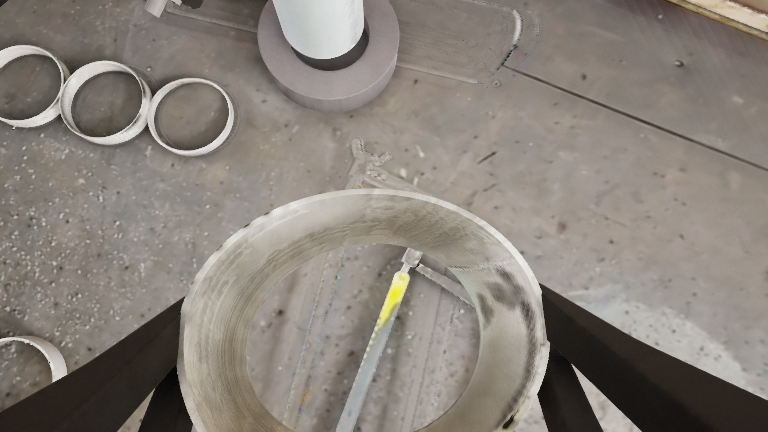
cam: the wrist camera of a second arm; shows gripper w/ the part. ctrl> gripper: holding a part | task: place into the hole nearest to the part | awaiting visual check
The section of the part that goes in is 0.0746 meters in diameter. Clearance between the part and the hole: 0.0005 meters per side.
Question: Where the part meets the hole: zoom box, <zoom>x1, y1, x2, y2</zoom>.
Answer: <zoom>240, 0, 410, 170</zoom>
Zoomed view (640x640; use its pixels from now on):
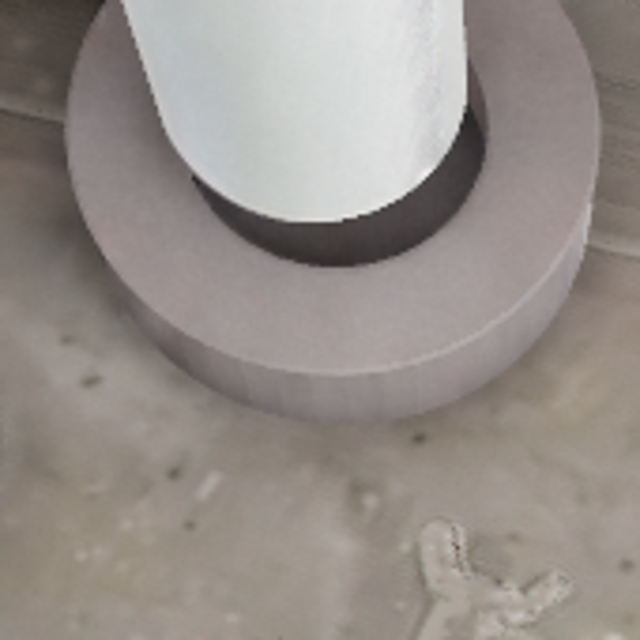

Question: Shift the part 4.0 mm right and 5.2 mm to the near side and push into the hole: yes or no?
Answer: No. Swing the part's upper end 4.5° to the near side, pivoting on its lower end. Then make that move, and push it straight in.

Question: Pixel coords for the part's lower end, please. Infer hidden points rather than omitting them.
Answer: (313, 86)

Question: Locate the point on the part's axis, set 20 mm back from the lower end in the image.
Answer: (302, 28)

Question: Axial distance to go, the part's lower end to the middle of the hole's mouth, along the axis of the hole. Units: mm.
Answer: 7.9 mm

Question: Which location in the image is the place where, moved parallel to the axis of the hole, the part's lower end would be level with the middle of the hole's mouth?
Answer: (316, 105)

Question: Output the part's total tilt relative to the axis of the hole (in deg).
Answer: 4.9°
